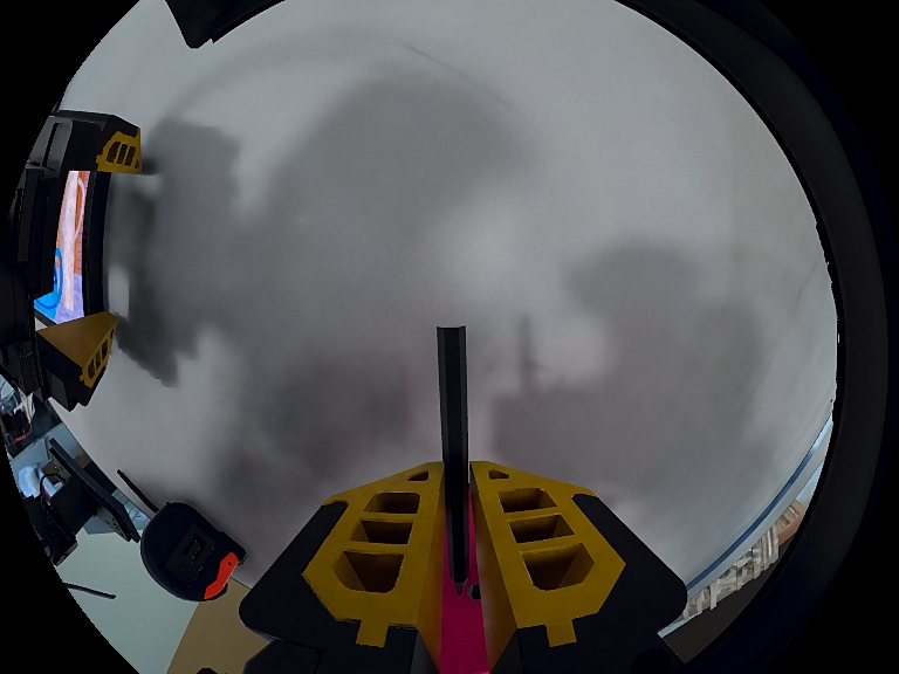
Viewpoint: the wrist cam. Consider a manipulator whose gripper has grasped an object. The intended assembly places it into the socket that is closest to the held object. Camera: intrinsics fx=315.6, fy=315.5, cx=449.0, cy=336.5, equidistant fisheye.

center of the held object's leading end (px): (459, 594)
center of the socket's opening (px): (478, 591)
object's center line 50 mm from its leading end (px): (457, 504)
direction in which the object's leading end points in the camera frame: [0.04, 0.99, 0.14]
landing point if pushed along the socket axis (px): (459, 599)
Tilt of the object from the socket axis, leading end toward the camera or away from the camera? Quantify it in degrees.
toward, 9°
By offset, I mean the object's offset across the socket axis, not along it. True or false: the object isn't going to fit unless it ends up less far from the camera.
False
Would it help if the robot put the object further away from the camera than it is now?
Yes
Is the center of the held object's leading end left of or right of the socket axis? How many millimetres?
left, 7.5 mm
